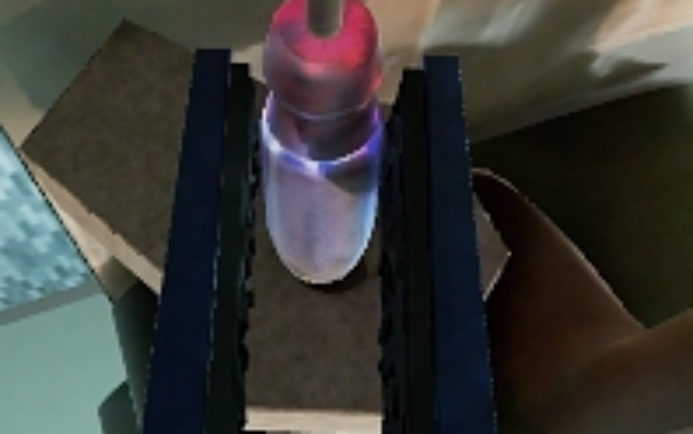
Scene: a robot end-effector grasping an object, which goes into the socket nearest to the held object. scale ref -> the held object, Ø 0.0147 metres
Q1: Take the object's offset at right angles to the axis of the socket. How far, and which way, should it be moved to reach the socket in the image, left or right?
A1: 2 mm right
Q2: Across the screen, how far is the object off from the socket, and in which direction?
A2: 2 mm to the left
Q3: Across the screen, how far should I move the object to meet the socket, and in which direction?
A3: 2 mm to the right
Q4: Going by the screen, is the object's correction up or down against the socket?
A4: The correction is up on the screen.
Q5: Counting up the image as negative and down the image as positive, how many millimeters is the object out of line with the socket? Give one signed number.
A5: +4 mm
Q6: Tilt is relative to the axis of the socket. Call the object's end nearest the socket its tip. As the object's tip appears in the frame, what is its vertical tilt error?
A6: Tip tilted down
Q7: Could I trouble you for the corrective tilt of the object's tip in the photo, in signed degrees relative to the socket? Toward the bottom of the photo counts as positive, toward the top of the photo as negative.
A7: -8°
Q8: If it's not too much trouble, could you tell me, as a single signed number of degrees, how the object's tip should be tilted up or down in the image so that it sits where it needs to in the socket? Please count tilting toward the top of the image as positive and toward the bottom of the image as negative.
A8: +8°
